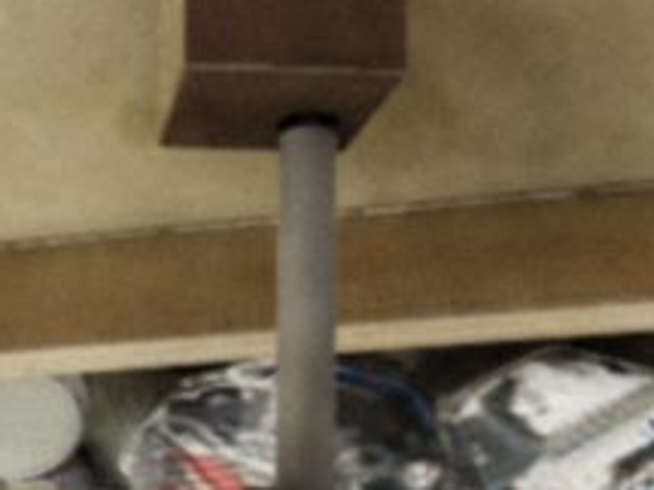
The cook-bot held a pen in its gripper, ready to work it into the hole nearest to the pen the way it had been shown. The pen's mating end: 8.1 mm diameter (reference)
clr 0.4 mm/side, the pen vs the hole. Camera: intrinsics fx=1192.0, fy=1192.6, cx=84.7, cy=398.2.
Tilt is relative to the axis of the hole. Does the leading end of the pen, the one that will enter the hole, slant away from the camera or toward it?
away
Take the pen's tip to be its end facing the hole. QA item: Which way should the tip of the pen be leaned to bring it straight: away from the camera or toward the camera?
The tip should be leaned 4° toward the camera.
